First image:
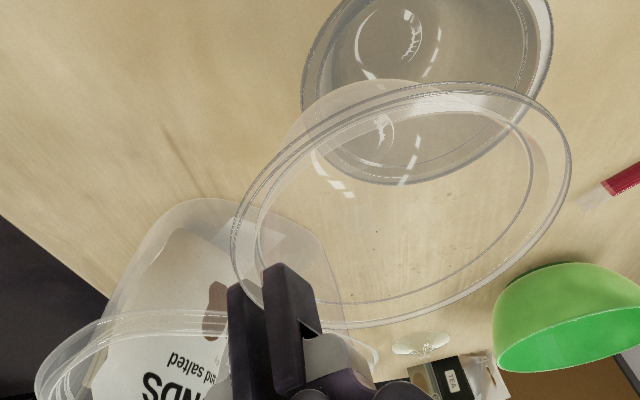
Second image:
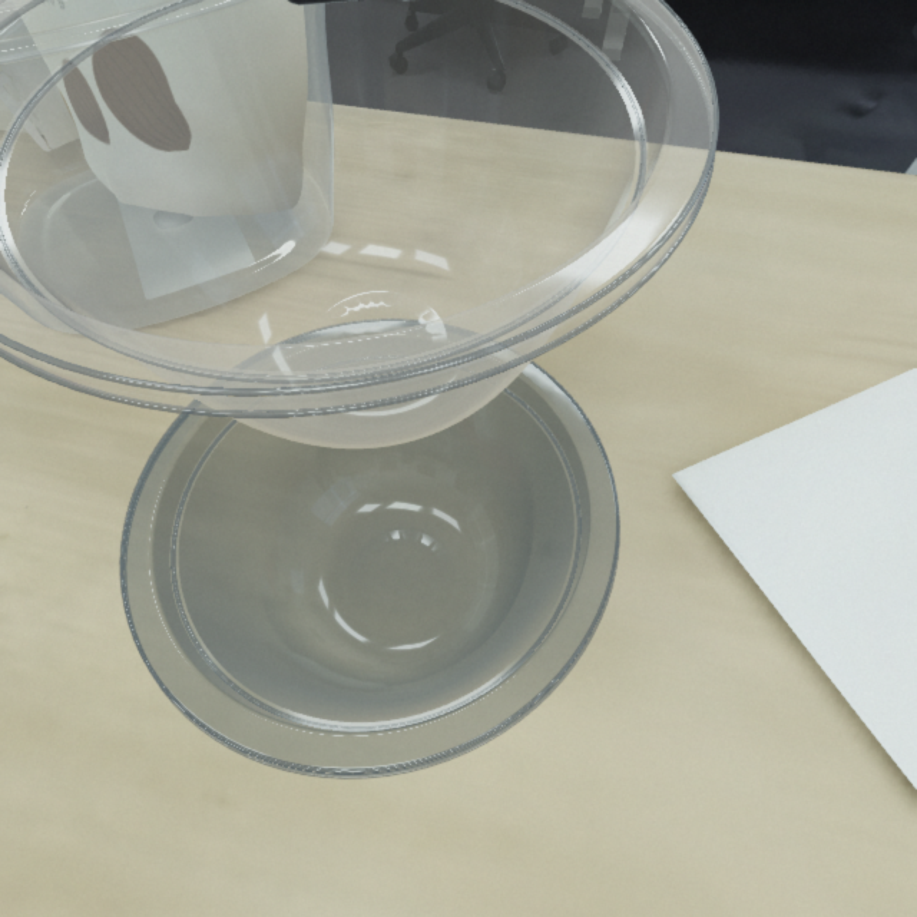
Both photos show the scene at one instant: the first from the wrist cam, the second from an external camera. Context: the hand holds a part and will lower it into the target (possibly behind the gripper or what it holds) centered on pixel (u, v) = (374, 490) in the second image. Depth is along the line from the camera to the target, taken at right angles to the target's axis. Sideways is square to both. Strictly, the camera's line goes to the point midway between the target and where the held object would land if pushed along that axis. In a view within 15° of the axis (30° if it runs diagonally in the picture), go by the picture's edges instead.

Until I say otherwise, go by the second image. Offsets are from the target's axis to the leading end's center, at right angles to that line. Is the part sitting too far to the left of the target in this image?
No

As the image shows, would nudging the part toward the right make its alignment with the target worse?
Yes

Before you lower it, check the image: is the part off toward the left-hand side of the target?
No

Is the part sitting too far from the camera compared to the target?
Yes

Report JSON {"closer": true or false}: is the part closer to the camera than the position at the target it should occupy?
{"closer": false}

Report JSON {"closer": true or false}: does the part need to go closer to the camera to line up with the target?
{"closer": true}

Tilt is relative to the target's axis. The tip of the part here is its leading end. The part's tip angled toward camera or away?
away
